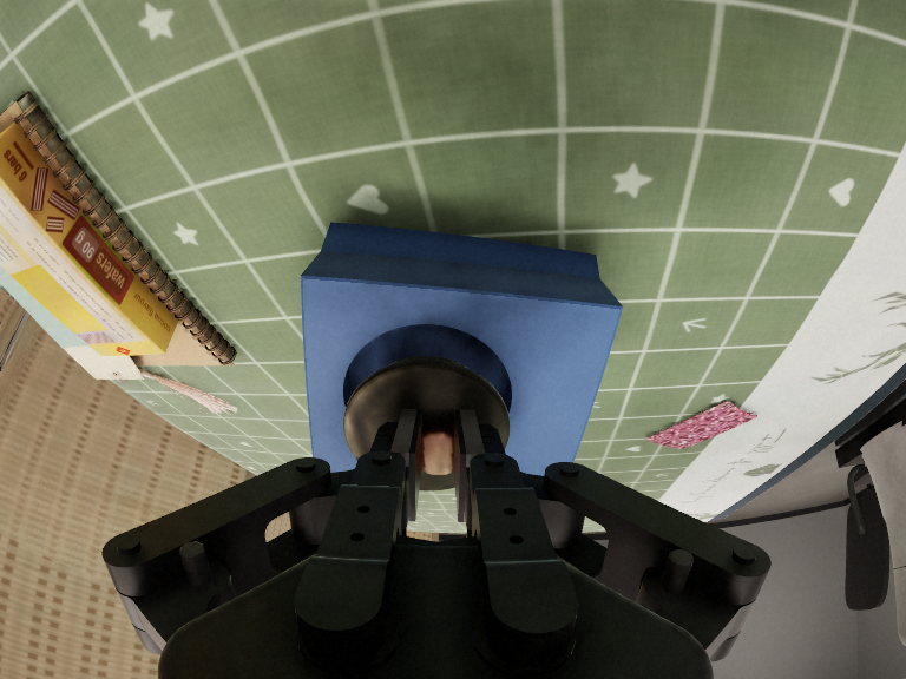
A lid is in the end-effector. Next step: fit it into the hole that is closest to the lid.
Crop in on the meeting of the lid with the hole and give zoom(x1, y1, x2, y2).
zoom(250, 210, 600, 560)
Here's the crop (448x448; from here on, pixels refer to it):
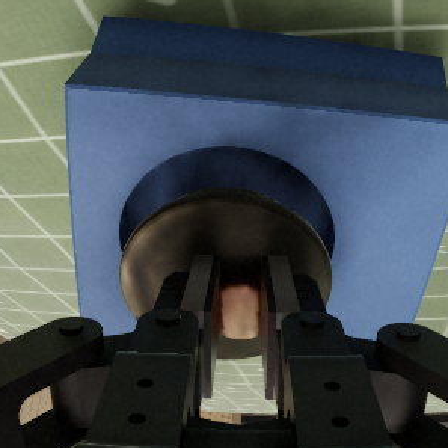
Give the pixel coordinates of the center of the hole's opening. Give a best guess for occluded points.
(226, 244)
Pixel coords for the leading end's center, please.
(226, 257)
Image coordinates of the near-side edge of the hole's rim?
(231, 146)
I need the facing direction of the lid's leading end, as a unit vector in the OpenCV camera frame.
[-0.02, -0.48, 0.88]
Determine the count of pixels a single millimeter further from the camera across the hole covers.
2.8
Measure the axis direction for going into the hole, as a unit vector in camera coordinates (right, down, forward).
[-0.01, -0.47, 0.88]
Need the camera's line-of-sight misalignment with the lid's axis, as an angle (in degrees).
37.5°
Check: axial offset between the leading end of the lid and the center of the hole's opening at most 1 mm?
Yes
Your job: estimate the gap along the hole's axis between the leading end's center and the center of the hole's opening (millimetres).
0 mm
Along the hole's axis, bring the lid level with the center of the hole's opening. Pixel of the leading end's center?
(226, 256)
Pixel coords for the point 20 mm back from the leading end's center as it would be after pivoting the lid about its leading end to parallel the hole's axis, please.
(224, 302)
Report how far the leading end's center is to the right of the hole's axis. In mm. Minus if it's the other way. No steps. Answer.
0
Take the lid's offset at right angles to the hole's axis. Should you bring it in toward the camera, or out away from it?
In toward the camera
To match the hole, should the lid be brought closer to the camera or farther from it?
Closer
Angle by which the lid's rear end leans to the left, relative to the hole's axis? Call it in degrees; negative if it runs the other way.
-0.3
